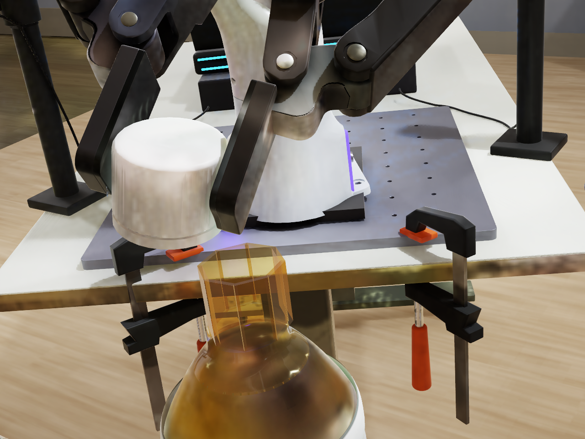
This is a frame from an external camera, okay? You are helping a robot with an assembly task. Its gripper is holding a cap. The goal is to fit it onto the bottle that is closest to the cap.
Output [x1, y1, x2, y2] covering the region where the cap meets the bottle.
[30, 90, 350, 410]
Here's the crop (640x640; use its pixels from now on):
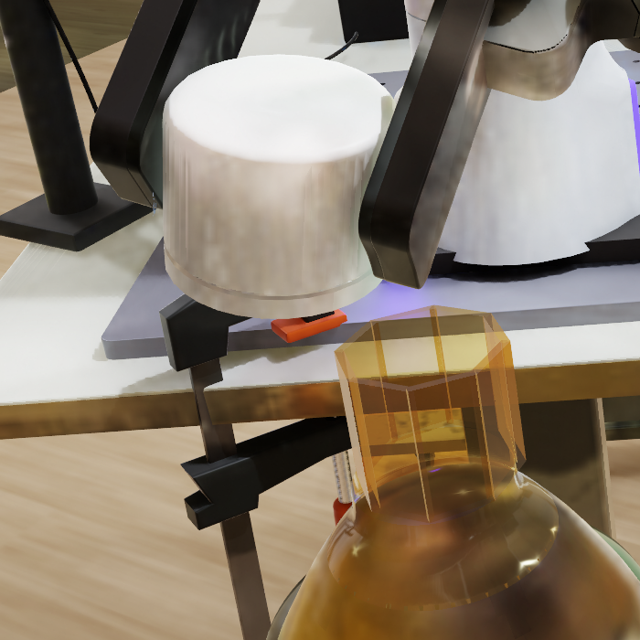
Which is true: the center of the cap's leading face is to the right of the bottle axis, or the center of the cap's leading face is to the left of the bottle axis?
Left
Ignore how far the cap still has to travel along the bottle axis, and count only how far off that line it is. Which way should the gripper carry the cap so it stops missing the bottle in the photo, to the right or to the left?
It should carry it to the right.
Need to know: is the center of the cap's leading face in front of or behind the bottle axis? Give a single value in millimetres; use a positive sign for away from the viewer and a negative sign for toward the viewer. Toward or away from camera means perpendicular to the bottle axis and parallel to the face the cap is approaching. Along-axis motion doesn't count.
-3.6
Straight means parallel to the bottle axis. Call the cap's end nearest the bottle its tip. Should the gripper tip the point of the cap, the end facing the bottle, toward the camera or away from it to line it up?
Toward the camera
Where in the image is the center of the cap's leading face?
(278, 254)
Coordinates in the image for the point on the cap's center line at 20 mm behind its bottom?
(279, 131)
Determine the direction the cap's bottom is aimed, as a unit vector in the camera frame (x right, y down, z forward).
[-0.09, 0.83, 0.56]
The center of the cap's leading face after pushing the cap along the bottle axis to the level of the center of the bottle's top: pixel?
(303, 379)
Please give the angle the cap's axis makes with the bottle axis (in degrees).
14°
